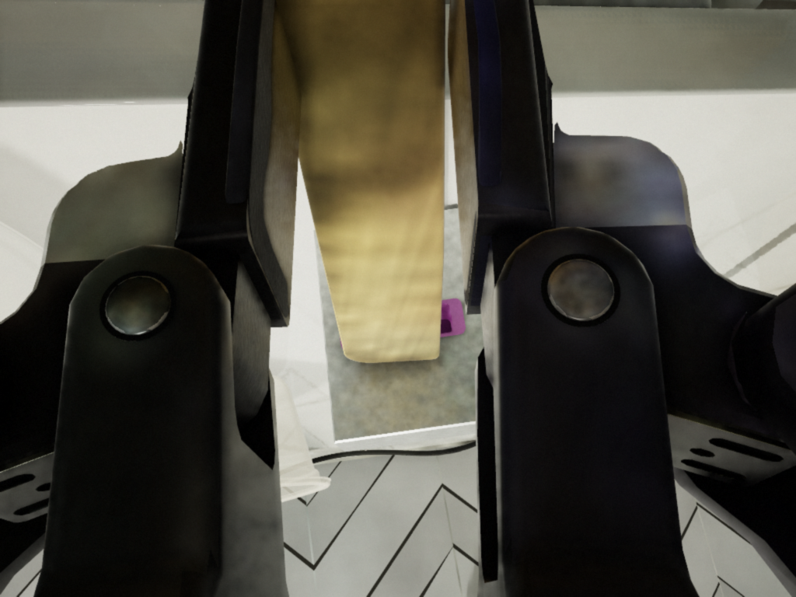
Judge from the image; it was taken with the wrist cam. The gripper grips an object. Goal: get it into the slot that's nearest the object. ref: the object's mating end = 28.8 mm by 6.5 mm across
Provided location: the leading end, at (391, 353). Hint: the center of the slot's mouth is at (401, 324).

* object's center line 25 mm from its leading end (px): (390, 329)
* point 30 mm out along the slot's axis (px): (392, 293)
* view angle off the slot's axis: 17 degrees
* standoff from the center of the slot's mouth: 0.8 mm
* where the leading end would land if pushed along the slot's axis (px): (391, 353)
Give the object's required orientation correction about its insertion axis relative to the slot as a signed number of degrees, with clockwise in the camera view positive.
-5°
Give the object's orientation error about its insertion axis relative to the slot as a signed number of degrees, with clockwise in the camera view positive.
5°
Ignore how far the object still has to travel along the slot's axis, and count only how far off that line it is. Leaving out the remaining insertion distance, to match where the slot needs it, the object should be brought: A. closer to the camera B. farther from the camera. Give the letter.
B
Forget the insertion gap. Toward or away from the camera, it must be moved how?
Away from the camera
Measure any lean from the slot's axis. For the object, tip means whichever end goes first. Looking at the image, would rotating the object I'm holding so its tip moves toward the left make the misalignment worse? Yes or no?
Yes
